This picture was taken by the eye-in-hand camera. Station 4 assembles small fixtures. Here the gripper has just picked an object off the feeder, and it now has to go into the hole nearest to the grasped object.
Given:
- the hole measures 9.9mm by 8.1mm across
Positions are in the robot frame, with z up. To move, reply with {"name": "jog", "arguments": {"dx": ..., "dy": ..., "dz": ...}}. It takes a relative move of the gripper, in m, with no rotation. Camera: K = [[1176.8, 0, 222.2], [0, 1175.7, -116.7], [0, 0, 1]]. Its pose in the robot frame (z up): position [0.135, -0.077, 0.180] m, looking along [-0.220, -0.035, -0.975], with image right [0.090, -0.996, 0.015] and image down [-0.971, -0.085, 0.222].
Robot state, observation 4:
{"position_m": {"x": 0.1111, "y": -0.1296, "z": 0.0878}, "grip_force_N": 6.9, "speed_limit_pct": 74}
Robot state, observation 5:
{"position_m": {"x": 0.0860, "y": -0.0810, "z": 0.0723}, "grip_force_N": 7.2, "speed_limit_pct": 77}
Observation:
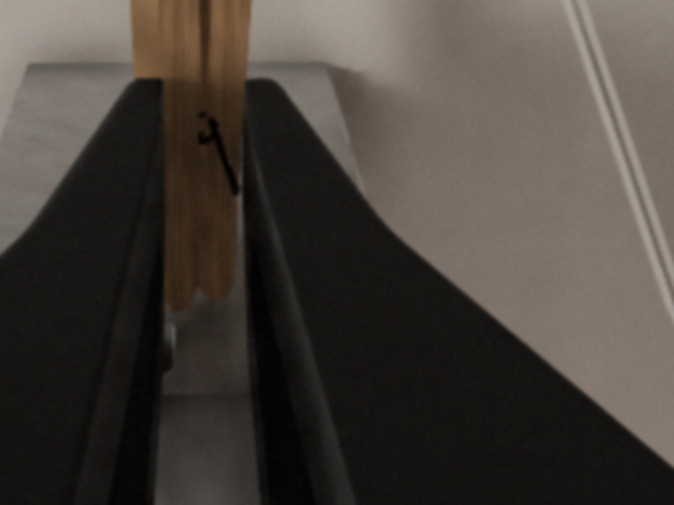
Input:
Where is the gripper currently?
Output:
{"x": 0.0860, "y": -0.0810, "z": 0.0723}
